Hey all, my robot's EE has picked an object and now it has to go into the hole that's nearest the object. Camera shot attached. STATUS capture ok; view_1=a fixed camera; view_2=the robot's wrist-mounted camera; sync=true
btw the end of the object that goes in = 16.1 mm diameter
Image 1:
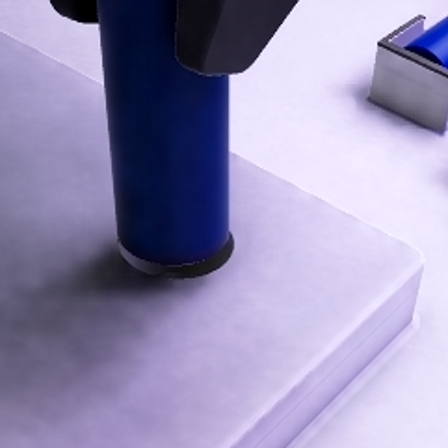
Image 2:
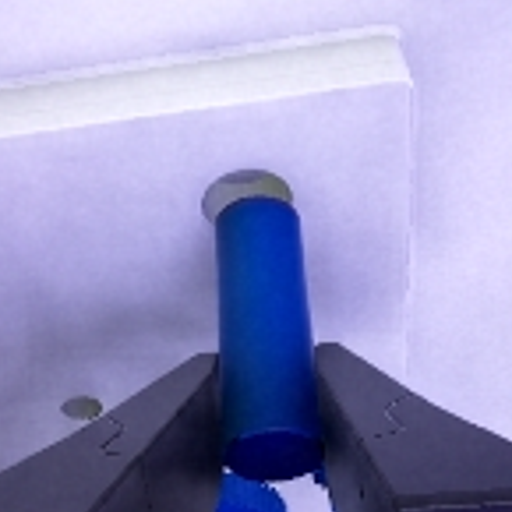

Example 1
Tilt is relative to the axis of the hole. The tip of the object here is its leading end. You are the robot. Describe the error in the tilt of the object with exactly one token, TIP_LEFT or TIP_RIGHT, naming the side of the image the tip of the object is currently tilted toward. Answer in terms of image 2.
TIP_RIGHT
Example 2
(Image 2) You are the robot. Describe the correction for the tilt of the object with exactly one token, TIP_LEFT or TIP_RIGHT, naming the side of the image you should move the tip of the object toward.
TIP_LEFT
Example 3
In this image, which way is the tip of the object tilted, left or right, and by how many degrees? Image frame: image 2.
Right, 3 degrees
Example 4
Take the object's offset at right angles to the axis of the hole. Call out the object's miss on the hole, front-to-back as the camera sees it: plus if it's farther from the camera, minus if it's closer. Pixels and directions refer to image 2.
+2.3 mm
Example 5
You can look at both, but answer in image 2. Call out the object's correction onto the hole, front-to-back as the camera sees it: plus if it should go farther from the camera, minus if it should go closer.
-2.3 mm
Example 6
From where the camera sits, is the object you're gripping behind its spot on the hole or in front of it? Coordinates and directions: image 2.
Behind
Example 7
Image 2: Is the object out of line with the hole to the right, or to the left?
right
